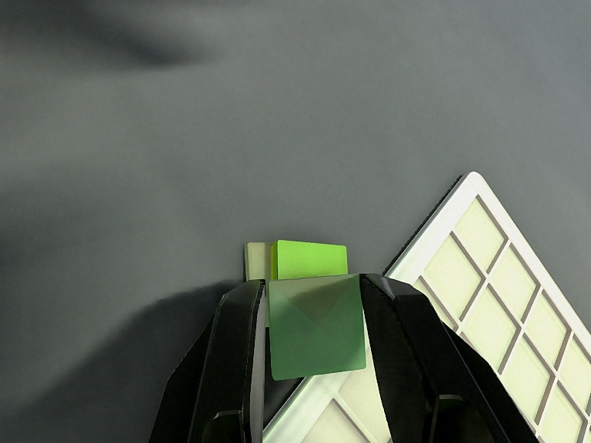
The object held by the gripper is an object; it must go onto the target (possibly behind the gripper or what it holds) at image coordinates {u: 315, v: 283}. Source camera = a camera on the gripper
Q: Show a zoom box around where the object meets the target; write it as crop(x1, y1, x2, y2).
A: crop(150, 153, 440, 443)
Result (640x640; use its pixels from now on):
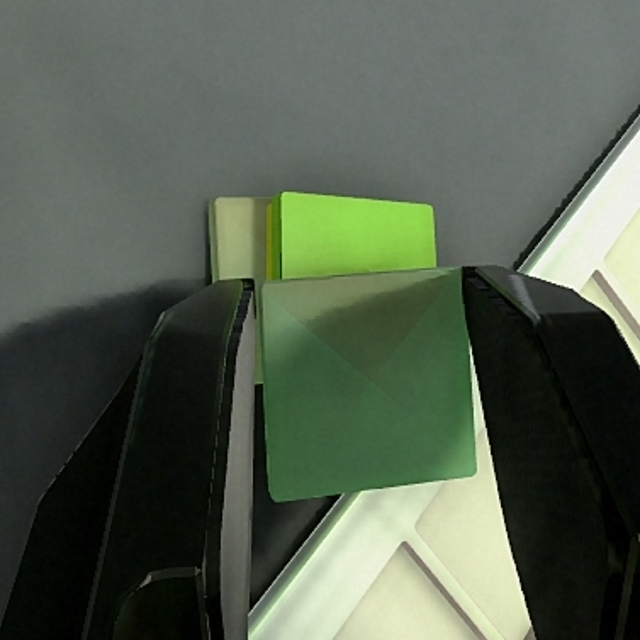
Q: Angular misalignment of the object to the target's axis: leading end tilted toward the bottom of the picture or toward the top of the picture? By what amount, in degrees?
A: Up, 10°
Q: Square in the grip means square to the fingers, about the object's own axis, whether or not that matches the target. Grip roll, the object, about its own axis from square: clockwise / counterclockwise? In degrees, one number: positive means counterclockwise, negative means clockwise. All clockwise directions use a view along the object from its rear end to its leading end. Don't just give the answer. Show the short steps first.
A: Across its leading end, its midline runs from [358, 272] to [371, 481]
Square in the fingers, that would run from [363, 272] to [366, 481]
So it's rolled about 3° counterclockwise
Answer: +3
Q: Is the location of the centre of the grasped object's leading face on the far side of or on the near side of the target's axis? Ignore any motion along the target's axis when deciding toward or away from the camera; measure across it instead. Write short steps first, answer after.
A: Leading end at [364, 376], target at [364, 288]
Gap along the axis ≈ 8.8 mm
Pushed straight on, it lands at [331, 377]
Its miss has a component of 42.8 px to the near side
Scale that way ≈ 6.07 px/mm
Offset = 42.8 / 6.07 = 7.1 mm
Answer: Near side
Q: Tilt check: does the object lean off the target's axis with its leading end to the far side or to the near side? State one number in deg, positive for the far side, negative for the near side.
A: +19
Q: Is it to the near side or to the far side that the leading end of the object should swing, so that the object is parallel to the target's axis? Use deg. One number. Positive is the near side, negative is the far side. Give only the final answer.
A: +19
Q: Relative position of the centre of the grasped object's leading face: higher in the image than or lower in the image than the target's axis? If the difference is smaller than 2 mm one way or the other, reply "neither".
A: Lower
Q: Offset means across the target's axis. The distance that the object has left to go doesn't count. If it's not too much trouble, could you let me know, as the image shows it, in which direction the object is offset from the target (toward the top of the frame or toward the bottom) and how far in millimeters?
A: Toward the bottom of the frame, 11.7 mm
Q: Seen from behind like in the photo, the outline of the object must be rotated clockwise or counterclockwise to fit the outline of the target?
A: clockwise
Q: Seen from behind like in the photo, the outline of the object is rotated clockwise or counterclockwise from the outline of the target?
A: counterclockwise
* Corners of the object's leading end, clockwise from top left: [256, 280], [456, 265], [469, 468], [268, 494]
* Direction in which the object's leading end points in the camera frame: [-0.20, 0.05, 0.98]
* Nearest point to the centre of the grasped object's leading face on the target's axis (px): [398, 281]
